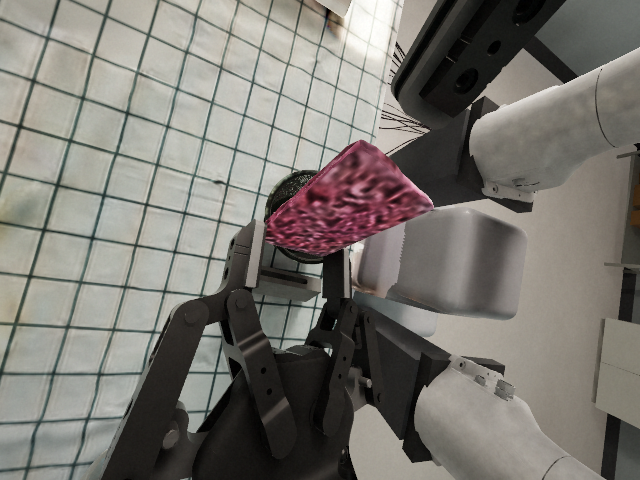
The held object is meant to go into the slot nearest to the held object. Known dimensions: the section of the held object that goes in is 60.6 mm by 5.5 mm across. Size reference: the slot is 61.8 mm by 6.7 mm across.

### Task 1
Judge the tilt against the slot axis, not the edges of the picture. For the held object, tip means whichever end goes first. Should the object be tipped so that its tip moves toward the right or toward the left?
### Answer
Its tip should move toward the right.

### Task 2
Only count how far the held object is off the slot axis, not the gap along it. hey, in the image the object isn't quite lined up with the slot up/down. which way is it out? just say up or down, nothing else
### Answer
down

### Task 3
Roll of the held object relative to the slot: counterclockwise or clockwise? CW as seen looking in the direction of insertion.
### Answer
counterclockwise

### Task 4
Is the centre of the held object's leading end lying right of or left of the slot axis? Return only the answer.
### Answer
left

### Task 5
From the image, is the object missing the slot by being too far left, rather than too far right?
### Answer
Yes

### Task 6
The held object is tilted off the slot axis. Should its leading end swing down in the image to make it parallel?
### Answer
yes

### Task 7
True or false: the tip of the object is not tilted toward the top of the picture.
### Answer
False
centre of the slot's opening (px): x=283, y=277
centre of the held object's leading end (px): x=291, y=247
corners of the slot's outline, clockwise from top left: x=257, y=268, x=307, y=279, x=307, y=284, x=256, y=273
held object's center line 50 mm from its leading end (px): x=338, y=218
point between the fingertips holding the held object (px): x=300, y=242
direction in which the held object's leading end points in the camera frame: [-0.63, 0.34, 0.70]
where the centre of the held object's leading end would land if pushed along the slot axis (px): x=259, y=286
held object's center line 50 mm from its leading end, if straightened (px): x=326, y=204
